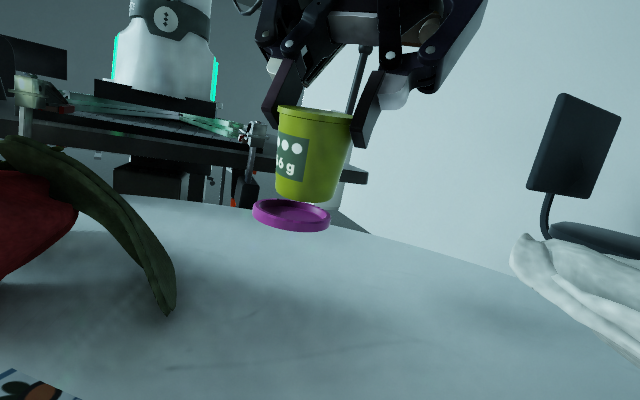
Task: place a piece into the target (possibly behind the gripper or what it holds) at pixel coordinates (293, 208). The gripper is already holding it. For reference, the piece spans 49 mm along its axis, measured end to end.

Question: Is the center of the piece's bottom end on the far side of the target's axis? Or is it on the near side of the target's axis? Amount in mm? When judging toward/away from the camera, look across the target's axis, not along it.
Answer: Hard to tell from this view: somewhere between 6.0 mm to the near side and 5.0 mm to the far side. A closer look or another angle would help.
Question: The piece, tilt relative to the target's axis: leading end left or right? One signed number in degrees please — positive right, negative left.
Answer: 2
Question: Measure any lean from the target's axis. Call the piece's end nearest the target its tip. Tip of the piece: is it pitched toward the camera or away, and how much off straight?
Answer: Away, 7°
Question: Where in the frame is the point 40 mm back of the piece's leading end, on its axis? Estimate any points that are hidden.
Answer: [313, 127]
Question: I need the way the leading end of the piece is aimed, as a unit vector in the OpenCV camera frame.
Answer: [-0.15, 0.93, 0.34]
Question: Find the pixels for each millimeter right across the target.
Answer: 1.6
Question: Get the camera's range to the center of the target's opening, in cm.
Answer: 19.0 cm
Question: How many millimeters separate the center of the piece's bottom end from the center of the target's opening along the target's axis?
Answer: 12.3 mm
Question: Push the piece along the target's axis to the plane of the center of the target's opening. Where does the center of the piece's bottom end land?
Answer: [301, 210]
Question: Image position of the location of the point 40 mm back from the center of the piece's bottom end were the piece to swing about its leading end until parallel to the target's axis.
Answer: [316, 127]
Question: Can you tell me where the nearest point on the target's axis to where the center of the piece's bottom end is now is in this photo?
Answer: [296, 190]
